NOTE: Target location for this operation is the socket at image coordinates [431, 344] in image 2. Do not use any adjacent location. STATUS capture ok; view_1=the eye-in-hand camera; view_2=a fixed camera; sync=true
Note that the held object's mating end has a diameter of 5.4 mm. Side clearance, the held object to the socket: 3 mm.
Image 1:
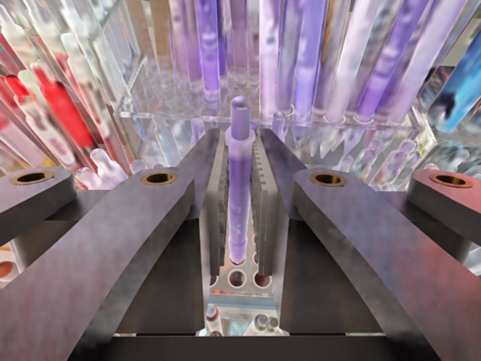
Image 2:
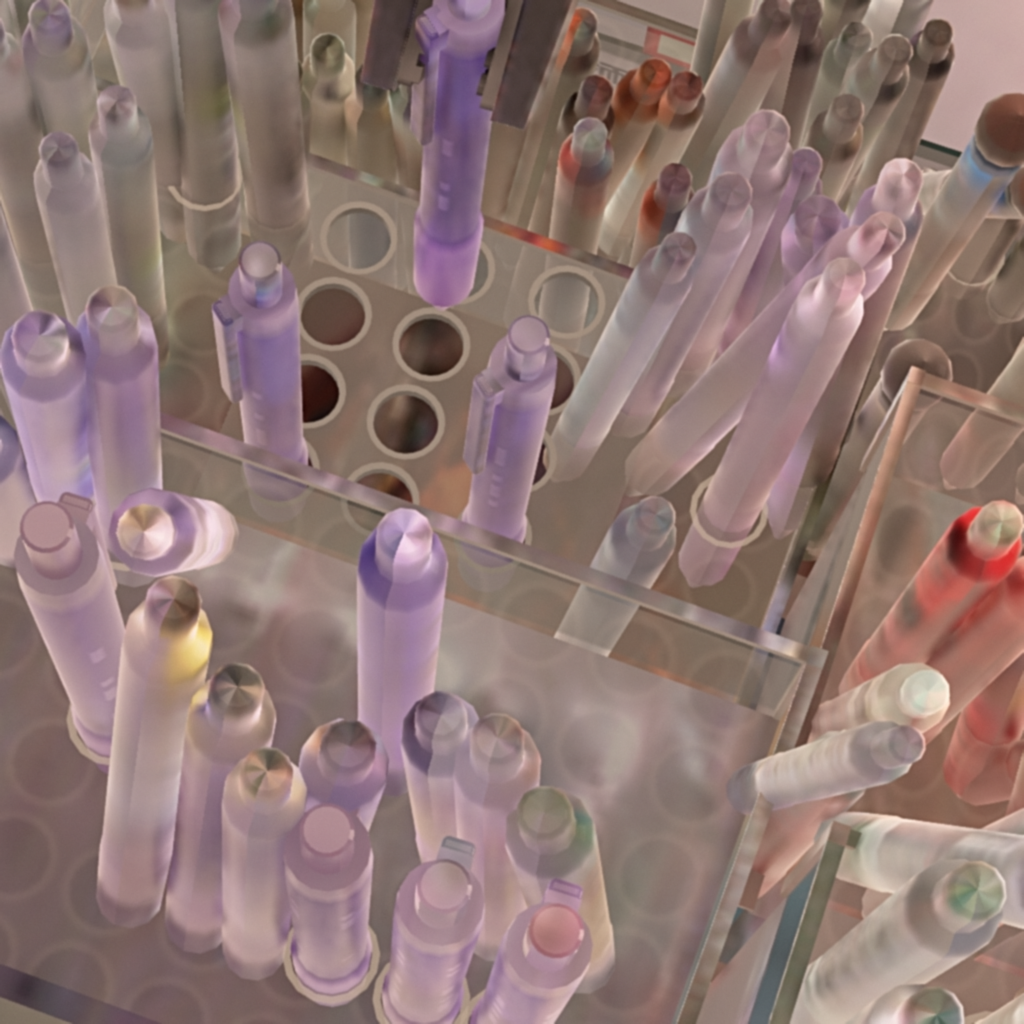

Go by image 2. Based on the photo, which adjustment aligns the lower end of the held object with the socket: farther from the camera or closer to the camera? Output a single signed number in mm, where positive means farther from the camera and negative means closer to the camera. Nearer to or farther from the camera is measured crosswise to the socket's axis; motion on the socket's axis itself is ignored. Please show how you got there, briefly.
Image 2: lower end at (441, 307), socket at (431, 344)
Image 1: lower end at (237, 262), socket at (237, 257)
Let g be the gap along the axis, d the offset away from image 2's camera, and s the offset to the right in image 2
s ≈ 1.2 mm
In image 2 it looks 6.6 mm out along the axis: 0.31 g + 0.95 d = 6.6
In image 1 it looks -3.6 mm out along the axis: 0.31 g - 0.92 d - 0.22 s = -3.6
Solving: g = 5.0 mm, d = 5.3 mm
=> -5.3
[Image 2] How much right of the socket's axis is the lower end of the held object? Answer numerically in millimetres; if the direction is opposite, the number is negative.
+1.2
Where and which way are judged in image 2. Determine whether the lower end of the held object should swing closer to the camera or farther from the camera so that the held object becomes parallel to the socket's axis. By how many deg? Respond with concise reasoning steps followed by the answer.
If it were straight, the held object would be seen about 19° from end-on
It's seen about 18° from end-on
Its upper end leans 19 - 18 = 1° closer to the camera, so its lower end points farther from the camera
=> Closer, 1 degree
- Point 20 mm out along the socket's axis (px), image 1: (237, 248)
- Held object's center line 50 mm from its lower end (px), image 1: (238, 235)
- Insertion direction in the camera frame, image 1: [-0.02, 0.56, 0.83]
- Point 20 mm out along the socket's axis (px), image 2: (434, 308)
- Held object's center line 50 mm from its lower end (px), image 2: (450, 210)
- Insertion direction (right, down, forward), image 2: [-0.05, 0.26, 0.97]
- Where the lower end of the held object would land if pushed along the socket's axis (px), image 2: (440, 316)
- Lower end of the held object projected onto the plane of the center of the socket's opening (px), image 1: (237, 264)
